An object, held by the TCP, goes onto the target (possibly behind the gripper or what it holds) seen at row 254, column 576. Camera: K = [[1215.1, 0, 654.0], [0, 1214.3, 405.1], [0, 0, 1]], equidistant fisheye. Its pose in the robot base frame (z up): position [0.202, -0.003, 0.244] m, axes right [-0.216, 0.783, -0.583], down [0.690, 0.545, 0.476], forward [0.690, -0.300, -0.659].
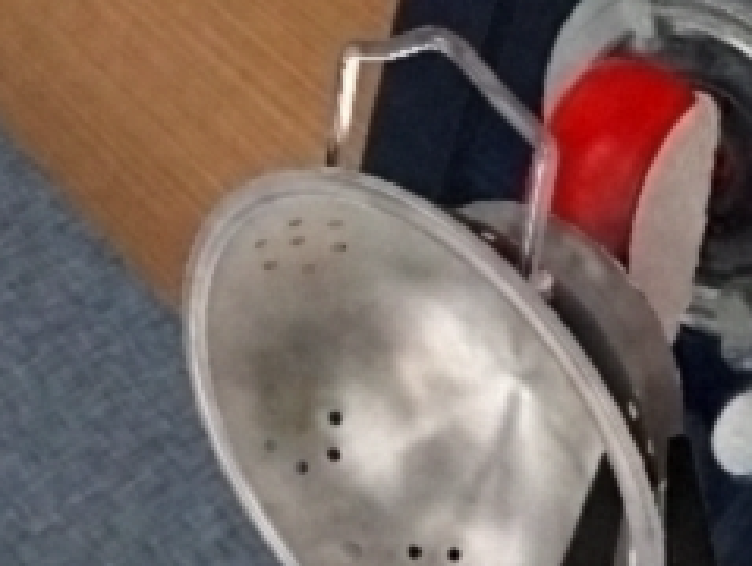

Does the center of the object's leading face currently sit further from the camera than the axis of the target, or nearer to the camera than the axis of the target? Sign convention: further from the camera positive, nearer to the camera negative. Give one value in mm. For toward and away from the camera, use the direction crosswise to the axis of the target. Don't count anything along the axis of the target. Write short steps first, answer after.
Leading end at (536,362), target at (576,254)
Gap along the axis ≈ 22.8 mm
Pushed straight on, it lands at (615,307)
Its miss has a component of 3.5 px nearer to the camera
Scale that way ≈ 3.62 px/mm
Offset = 3.5 / 3.62 = 1.0 mm
Final answer: -1.0
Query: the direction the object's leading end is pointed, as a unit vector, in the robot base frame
[0.05, -0.05, -1.00]
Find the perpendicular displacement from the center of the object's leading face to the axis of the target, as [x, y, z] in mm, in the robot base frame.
[-5.7, -10.9, 0.0]
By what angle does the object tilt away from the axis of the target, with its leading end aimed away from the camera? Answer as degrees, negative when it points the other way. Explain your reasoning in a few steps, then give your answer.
If it were straight, the object would be seen about 52° from end-on
It's seen about 48° from end-on
Its tail end leans 52 - 48 = 4° nearer to the camera, so its leading end points further from the camera
Final answer: 4
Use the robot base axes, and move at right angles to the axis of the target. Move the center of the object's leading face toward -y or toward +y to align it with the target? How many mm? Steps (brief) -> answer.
Move toward the bottom of the picture ≈ -12.3 mm, along [0.53, 0.85, 0.00]
Move further from the camera ≈ 1.0 mm, along [0.85, -0.53, 0.00]
y: -12.3 × 0.85 + 1.0 × -0.53 = -11.0 mm
Final answer: -y, 11.0 mm
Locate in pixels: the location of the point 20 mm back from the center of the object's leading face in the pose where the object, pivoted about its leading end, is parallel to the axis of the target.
(458,418)
